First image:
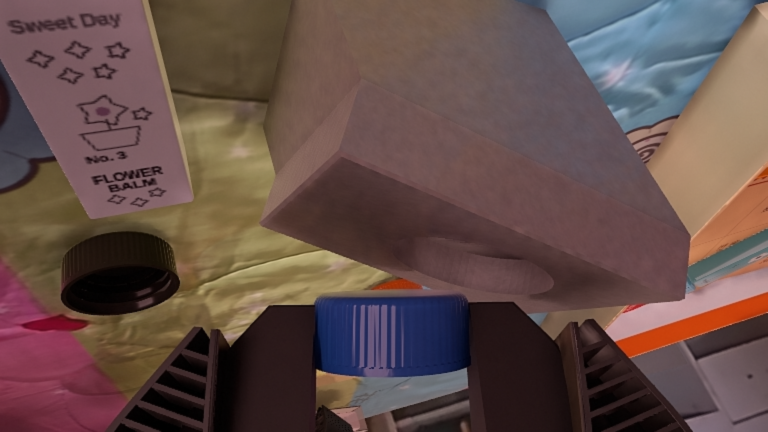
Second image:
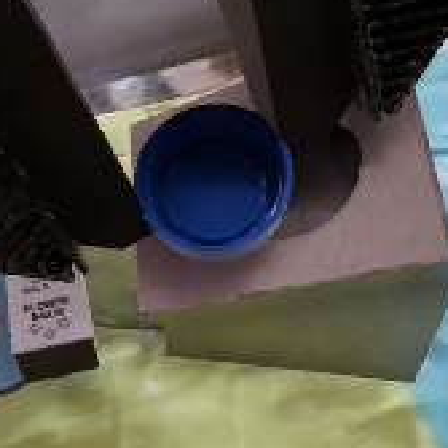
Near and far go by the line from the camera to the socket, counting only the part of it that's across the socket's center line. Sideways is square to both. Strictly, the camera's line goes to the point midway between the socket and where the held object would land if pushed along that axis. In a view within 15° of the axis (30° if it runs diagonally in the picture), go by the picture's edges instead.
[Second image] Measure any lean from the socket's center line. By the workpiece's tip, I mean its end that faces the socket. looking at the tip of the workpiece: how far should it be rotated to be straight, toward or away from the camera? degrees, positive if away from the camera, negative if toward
-17.5°
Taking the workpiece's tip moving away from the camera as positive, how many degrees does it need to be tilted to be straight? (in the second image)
-17.5°
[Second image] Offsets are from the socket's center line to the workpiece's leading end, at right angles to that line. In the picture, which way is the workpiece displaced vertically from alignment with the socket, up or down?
Down
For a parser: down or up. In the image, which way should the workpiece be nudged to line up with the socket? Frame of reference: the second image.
up
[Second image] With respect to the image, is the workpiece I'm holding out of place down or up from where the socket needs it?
down
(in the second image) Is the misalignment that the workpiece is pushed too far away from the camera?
Yes
